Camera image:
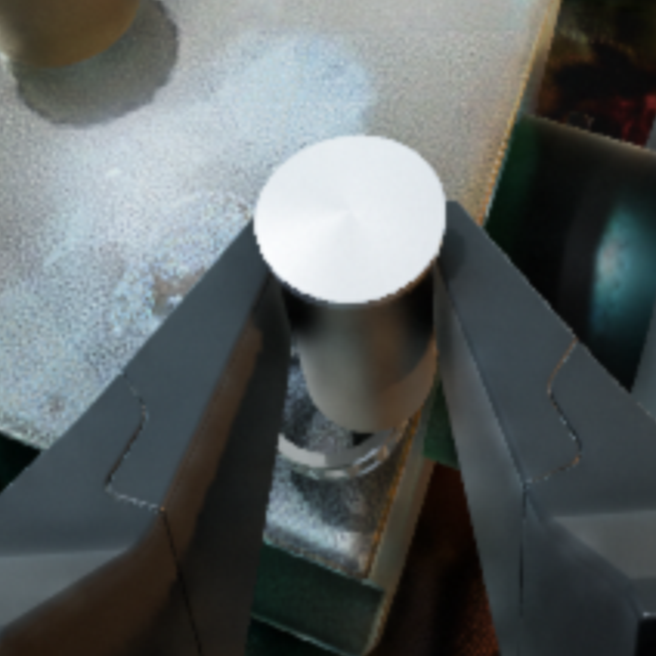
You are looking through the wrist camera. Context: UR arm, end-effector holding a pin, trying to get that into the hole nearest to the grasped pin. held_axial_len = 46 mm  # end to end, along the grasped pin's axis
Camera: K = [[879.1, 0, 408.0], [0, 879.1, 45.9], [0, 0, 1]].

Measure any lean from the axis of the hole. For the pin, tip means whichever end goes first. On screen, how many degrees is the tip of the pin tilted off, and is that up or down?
8°, down

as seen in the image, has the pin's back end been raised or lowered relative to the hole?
it's been raised.

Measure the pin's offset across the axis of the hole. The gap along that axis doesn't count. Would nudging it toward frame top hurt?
Yes

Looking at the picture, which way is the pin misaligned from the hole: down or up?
Up
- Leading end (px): (370, 366)
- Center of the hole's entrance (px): (329, 381)
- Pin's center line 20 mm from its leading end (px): (363, 309)
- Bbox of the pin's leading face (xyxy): [306, 305, 435, 433]
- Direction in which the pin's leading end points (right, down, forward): [0.02, 0.66, 0.75]

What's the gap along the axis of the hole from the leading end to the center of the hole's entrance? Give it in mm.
Hard to tell when looking along the axis: probably 0 to 7 mm. A side view would help.
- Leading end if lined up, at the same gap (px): (328, 378)
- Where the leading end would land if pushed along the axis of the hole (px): (371, 369)
